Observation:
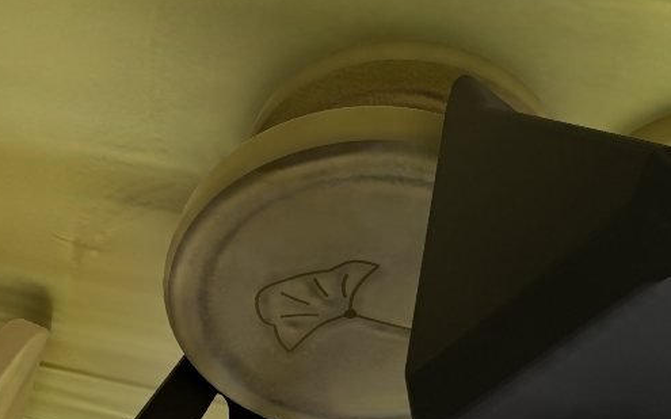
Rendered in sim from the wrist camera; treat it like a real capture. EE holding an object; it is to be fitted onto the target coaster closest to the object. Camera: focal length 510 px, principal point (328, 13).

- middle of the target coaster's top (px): (401, 202)
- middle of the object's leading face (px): (369, 269)
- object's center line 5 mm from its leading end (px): (371, 291)
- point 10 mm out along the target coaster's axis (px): (401, 234)
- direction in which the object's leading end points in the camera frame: [0.01, -0.37, 0.93]

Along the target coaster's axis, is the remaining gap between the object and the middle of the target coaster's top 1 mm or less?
no
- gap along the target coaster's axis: 20 mm
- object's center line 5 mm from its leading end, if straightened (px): (368, 291)
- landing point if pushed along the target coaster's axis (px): (374, 200)

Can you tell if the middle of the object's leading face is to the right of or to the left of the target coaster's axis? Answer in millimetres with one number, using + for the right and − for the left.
-7

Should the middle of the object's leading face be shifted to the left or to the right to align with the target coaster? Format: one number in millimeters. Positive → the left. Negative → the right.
-7

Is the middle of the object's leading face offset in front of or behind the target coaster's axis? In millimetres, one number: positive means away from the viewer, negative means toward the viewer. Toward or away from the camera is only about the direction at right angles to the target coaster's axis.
0

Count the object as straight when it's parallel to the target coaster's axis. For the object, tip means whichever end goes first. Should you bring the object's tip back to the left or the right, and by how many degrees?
The right, 6.9°

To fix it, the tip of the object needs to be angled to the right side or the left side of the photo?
It needs to be angled to the right side.

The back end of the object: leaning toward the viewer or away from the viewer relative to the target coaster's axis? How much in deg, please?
toward, 0.3°
